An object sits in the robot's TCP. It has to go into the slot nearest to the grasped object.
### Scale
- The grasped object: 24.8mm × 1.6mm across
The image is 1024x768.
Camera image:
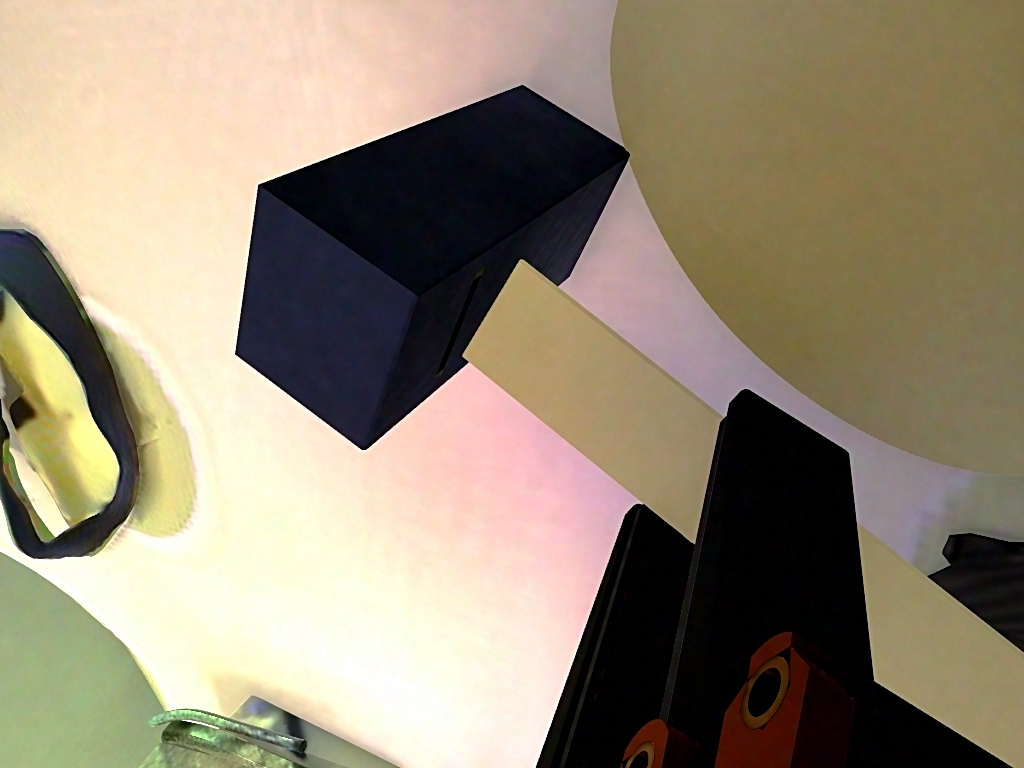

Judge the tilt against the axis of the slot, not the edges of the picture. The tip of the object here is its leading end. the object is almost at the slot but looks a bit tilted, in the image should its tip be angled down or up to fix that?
its tip should be angled down.
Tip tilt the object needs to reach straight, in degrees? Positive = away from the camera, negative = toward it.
+3°
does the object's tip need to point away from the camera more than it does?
yes
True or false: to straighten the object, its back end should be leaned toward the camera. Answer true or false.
true
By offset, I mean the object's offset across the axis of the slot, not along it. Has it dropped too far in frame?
No
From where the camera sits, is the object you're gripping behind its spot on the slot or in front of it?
In front
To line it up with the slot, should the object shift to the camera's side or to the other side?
the other side
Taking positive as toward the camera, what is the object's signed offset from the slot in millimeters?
+7.0 mm
